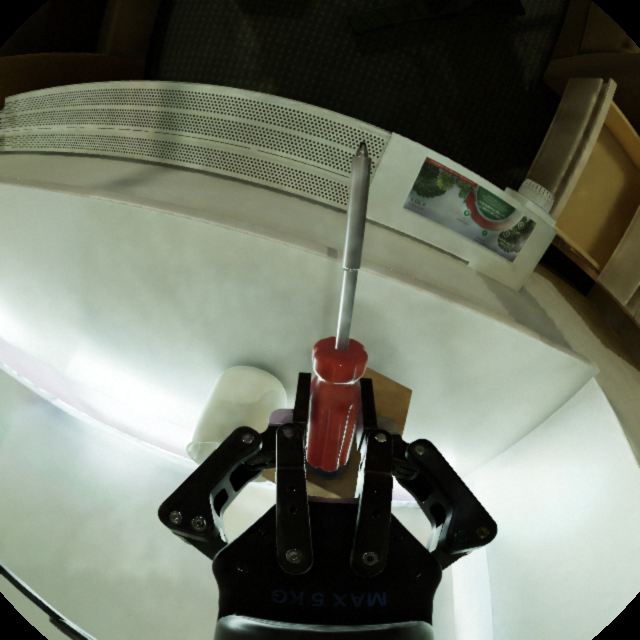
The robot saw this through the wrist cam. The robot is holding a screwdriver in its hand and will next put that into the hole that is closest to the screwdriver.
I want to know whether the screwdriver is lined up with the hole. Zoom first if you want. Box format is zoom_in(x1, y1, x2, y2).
zoom_in(230, 350, 460, 580)
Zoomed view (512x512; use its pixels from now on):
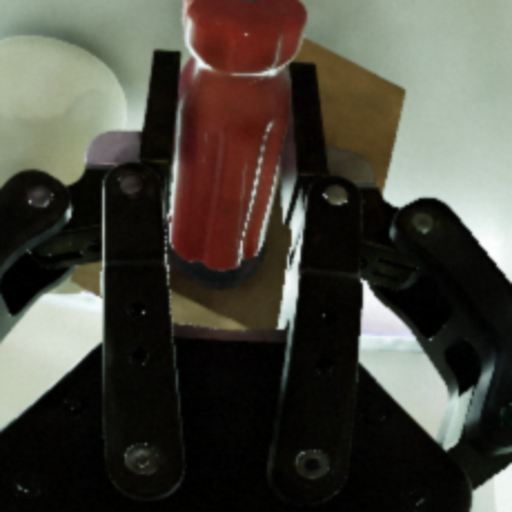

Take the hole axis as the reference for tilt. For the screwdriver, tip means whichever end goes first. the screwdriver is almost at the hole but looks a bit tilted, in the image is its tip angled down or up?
its tip is angled down.

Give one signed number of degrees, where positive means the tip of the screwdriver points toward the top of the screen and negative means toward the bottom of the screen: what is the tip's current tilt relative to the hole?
-14

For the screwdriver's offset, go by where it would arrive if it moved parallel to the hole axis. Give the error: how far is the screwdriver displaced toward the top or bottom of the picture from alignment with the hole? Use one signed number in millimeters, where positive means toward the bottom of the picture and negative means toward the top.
+1.9 mm

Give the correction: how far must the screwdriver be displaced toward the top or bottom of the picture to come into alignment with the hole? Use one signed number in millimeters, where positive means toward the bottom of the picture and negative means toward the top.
-1.9 mm

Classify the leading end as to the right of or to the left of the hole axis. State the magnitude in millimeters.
0.4 mm left

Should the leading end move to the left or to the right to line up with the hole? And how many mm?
0.4 mm right

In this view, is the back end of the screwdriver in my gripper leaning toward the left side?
Yes

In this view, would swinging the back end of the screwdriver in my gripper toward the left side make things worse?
Yes

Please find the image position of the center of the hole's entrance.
(212, 236)

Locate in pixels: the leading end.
(215, 236)

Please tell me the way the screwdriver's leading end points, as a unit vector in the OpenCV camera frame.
[-0.07, 0.90, 0.43]

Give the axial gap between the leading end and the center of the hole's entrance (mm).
4.0

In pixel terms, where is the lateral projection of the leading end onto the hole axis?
(216, 231)

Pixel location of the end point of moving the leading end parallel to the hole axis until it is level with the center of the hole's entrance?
(211, 241)

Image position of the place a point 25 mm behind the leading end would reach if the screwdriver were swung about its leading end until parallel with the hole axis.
(243, 202)

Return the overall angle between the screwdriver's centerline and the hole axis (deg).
19
